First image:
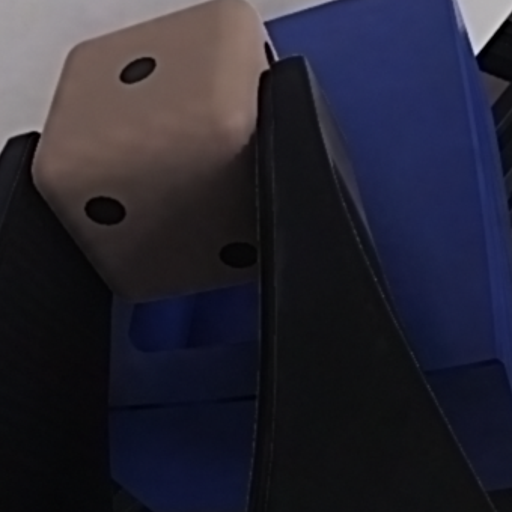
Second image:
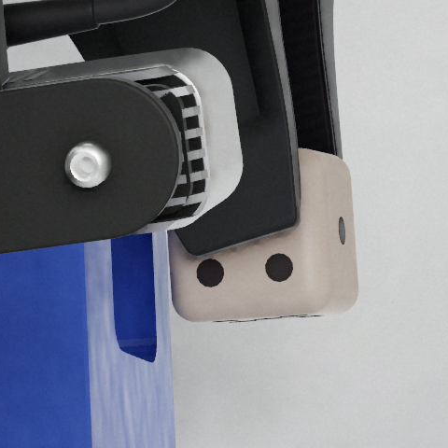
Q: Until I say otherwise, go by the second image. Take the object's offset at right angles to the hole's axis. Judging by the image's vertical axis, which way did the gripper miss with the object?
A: Up

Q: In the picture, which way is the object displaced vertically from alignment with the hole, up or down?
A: Up

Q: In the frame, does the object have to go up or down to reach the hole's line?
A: It has to go down in the frame.

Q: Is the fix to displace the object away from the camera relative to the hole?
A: Yes

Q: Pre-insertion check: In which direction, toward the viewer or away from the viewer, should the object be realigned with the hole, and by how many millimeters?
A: Away from the viewer, 1.3 mm

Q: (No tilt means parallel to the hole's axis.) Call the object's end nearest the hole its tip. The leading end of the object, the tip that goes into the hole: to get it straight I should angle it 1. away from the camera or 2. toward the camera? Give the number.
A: 2

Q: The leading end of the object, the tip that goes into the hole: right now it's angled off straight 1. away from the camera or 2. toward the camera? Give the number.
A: 1

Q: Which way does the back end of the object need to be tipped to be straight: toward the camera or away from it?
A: The back end needs to be tipped away from the camera.
